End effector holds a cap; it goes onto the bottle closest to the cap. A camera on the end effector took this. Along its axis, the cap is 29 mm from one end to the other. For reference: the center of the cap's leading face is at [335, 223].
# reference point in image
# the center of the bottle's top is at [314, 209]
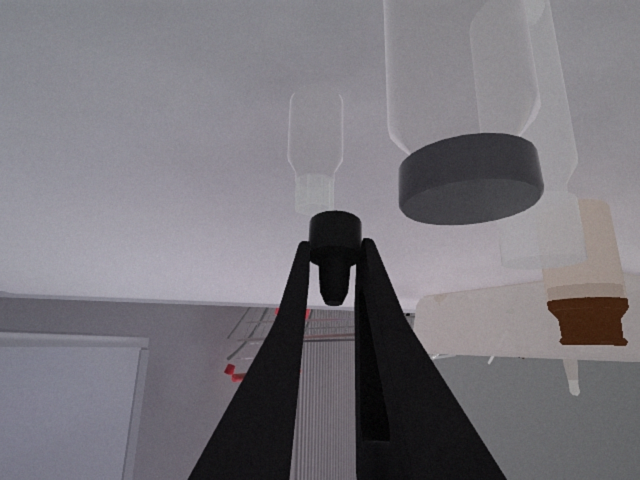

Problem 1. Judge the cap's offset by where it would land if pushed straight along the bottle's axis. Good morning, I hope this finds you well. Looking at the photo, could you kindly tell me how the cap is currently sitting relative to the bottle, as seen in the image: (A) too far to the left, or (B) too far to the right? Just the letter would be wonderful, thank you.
B
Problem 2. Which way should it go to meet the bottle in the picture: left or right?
Left
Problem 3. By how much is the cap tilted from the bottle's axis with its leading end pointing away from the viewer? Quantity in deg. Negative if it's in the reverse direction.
12
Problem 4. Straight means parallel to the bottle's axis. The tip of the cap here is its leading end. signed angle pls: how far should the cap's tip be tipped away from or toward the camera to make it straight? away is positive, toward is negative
-12°
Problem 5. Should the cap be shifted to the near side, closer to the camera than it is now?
Yes
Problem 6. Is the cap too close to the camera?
No.
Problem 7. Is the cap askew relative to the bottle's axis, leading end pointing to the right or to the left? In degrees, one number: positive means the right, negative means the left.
0
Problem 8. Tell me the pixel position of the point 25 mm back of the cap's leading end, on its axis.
[334, 291]
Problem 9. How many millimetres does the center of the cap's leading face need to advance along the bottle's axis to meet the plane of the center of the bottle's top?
3.6 mm
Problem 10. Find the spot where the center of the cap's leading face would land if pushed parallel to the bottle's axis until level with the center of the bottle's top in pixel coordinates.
[335, 214]
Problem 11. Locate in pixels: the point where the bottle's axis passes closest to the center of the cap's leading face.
[314, 219]
